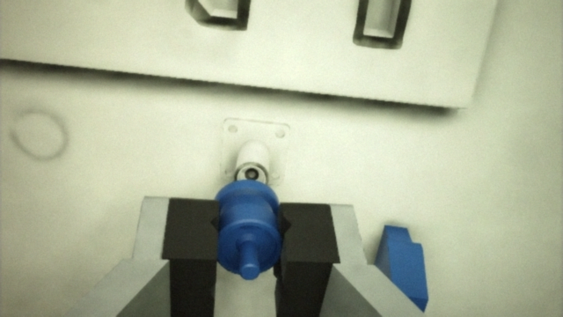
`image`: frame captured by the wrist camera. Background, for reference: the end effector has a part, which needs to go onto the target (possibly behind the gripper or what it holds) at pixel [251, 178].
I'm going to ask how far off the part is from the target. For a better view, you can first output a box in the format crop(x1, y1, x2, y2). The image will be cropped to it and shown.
crop(170, 130, 340, 300)
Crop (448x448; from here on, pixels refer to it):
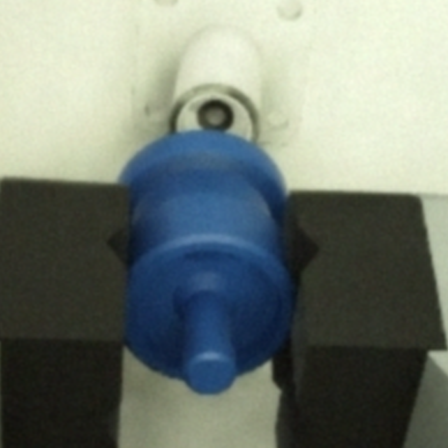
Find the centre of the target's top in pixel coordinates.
x=214, y=127
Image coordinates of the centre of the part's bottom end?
x=200, y=203
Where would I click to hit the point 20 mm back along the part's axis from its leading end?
x=208, y=355
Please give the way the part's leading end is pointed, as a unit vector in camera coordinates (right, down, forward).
[-0.08, -0.46, 0.88]
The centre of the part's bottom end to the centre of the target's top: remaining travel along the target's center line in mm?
14 mm
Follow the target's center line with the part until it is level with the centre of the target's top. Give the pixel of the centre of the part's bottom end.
x=209, y=127
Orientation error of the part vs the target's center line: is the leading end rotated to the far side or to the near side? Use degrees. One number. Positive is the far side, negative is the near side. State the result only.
-3
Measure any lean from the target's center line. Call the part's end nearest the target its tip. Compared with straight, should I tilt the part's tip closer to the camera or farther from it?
Farther from the camera.
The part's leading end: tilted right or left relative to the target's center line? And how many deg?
left, 5°
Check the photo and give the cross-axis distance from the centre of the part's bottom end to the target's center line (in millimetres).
0 mm
